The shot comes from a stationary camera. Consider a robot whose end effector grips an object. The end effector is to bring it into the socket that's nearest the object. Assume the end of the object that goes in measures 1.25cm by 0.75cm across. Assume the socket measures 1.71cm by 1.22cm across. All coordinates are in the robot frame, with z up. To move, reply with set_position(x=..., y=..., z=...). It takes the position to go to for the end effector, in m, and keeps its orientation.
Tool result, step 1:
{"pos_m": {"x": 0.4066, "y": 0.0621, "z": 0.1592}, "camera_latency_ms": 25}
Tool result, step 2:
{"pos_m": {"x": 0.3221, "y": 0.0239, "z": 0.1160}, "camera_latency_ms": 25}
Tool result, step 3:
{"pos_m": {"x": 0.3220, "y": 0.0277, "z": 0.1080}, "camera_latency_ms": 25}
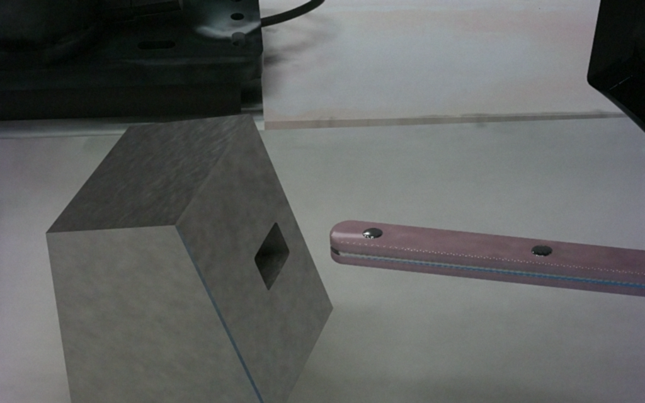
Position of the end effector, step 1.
{"x": 0.4066, "y": 0.0621, "z": 0.1592}

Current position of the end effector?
{"x": 0.3220, "y": 0.0277, "z": 0.1080}

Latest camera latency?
25 ms

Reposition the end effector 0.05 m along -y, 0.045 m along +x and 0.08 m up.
set_position(x=0.3670, y=-0.0223, z=0.1880)
